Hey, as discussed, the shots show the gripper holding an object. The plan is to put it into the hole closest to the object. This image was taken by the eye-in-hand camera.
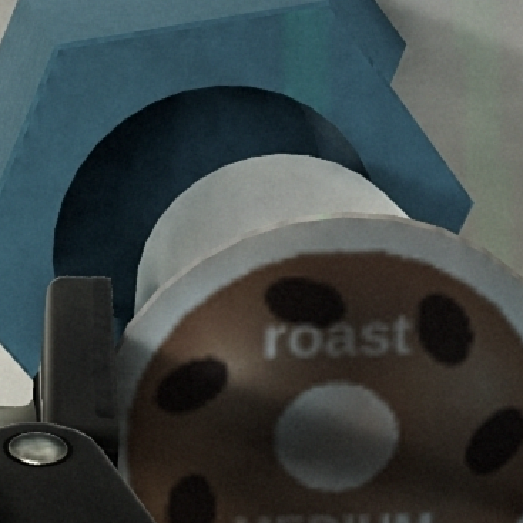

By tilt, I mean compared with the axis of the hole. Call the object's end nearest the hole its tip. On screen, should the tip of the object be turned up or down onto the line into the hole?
down
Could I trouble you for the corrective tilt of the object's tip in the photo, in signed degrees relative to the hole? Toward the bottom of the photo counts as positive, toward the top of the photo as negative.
+2°
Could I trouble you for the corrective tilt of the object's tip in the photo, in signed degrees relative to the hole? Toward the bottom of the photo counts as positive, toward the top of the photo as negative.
+2°
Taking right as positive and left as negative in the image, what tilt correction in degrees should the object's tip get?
-7°
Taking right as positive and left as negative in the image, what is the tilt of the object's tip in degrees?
7°
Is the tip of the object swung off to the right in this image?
Yes.
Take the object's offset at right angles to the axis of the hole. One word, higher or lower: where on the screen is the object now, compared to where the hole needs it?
lower
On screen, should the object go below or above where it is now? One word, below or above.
above
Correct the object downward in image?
No
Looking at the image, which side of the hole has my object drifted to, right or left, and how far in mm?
Right, 7.0 mm
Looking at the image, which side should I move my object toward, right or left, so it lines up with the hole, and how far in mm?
Left, 7.0 mm
